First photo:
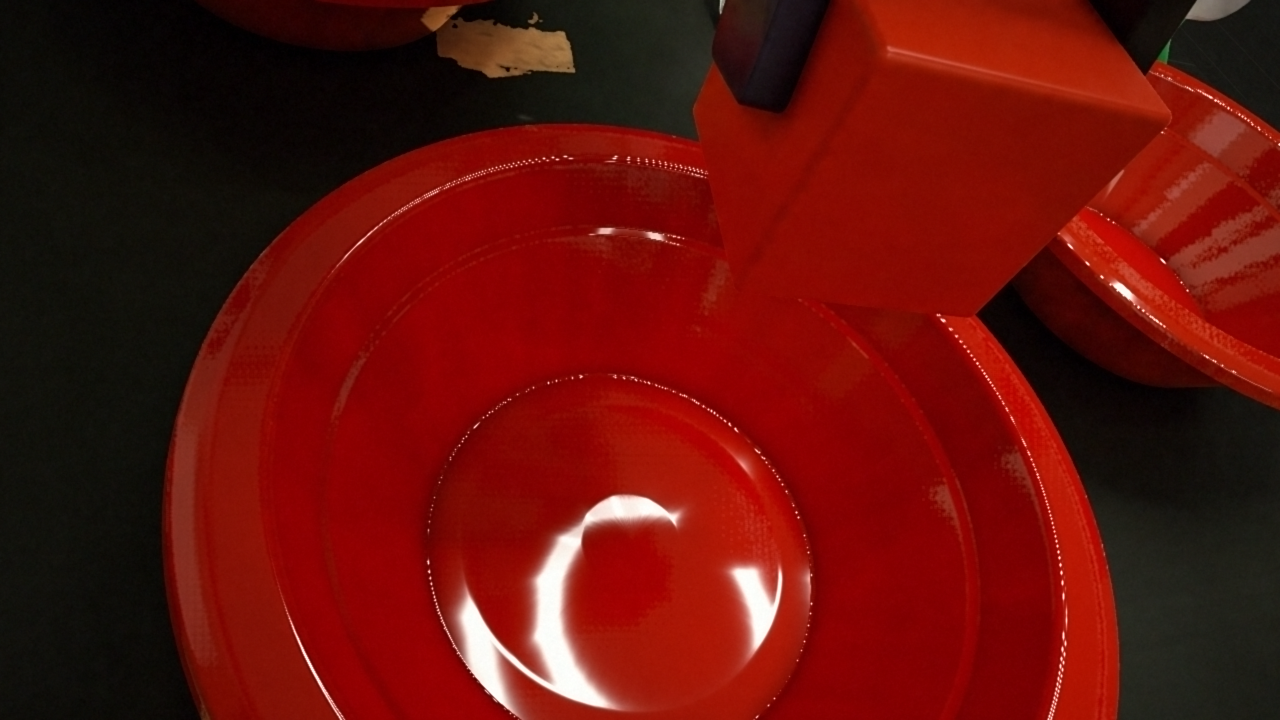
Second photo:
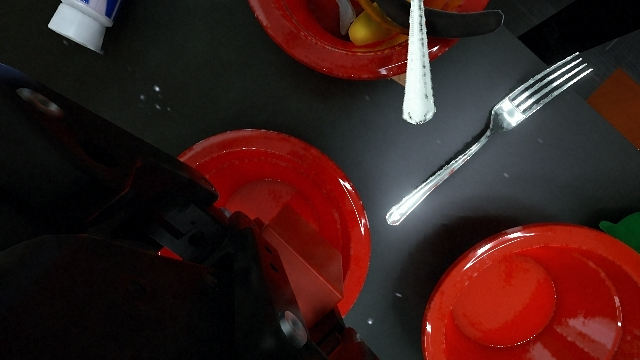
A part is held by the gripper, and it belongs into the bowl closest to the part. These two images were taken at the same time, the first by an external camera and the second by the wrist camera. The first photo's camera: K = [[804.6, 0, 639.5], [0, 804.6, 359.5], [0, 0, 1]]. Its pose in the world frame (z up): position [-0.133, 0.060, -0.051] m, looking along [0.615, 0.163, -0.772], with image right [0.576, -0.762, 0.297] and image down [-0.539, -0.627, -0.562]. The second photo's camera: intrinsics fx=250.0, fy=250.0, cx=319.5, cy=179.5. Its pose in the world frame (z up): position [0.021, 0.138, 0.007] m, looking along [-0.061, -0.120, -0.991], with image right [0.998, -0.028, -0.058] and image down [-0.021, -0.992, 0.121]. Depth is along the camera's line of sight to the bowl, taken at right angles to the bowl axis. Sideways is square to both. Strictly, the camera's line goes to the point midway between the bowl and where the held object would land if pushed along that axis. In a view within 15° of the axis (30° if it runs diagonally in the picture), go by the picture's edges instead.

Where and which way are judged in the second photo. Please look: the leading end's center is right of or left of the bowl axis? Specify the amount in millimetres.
Right, 33.8 mm
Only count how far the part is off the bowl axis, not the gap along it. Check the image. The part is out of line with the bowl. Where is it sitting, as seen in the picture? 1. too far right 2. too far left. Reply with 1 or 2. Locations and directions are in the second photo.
1
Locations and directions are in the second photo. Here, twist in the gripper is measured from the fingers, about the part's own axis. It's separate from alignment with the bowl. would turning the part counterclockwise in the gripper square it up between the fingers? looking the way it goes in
no
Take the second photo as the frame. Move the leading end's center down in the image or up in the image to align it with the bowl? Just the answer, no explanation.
Down
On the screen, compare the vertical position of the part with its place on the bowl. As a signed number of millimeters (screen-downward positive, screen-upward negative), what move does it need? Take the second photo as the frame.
+10.2 mm
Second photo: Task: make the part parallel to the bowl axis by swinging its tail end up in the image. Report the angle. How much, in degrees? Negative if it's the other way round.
0
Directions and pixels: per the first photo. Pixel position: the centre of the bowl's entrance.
(706, 437)
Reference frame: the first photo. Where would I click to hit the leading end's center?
(825, 212)
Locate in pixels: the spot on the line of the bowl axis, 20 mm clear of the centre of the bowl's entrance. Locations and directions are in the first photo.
(750, 379)
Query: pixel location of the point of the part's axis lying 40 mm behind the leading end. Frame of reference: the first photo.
(956, 19)
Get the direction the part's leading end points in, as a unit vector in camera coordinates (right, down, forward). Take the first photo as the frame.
[-0.30, 0.56, 0.77]
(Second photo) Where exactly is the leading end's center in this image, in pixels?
(289, 253)
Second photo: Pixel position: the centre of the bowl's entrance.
(252, 248)
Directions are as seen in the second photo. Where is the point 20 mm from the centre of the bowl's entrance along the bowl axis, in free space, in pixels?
(243, 259)
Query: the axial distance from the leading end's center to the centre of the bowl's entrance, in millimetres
31.0 mm
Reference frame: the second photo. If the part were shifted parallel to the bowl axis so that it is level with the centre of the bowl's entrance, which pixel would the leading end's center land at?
(297, 235)
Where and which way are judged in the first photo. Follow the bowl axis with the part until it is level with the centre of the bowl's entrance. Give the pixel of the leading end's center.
(756, 314)
